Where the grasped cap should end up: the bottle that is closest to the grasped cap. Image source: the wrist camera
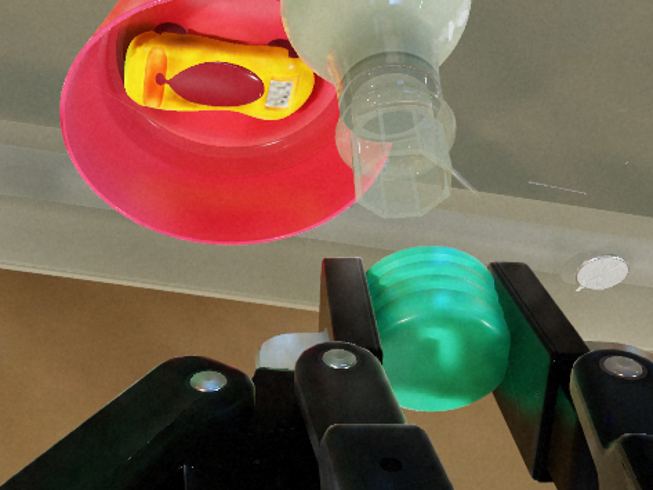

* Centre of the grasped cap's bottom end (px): (423, 297)
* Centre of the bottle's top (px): (403, 185)
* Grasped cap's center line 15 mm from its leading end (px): (435, 357)
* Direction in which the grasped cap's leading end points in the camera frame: [0.05, -0.59, 0.81]
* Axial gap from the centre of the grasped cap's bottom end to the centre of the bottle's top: 27.4 mm
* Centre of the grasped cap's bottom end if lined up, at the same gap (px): (419, 289)
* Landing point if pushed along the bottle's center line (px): (406, 192)
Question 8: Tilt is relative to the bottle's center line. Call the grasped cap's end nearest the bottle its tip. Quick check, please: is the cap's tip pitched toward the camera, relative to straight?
No
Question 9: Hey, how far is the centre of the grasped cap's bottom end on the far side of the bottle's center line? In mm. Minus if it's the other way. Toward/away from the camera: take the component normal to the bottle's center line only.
2.3
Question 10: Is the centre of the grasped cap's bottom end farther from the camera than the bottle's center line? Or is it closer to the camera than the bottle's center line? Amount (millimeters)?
Farther, 2.3 mm
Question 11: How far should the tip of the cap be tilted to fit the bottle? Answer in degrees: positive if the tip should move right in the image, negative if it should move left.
+1.6°
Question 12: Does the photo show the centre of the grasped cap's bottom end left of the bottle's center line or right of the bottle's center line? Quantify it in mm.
Right, 0.5 mm
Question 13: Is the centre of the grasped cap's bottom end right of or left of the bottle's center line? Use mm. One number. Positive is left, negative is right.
-0.5
